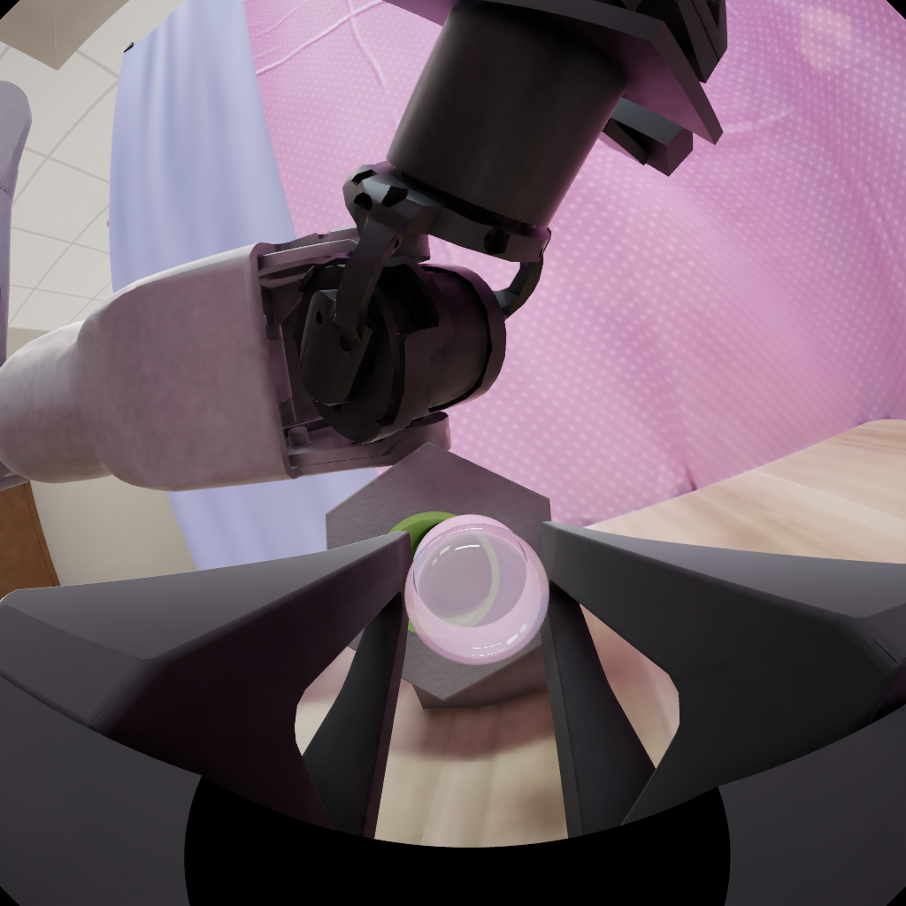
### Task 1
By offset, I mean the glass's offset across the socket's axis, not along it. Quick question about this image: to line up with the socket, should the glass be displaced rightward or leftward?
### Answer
It should be displaced leftward.
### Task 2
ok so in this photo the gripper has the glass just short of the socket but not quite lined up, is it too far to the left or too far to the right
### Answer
too far to the right
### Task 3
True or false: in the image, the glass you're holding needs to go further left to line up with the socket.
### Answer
True
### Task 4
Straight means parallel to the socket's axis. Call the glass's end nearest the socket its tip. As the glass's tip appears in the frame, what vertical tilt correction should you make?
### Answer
Tip tilted up
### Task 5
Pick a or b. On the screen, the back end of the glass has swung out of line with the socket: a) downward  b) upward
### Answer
b
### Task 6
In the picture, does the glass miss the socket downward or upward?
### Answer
It misses upward in the picture.
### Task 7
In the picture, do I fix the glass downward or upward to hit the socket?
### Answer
Fix it downward in the picture.
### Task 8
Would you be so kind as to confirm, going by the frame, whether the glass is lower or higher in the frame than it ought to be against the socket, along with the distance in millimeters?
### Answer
Higher, 1.5 mm
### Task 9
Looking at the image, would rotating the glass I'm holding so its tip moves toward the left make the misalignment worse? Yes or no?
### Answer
Yes
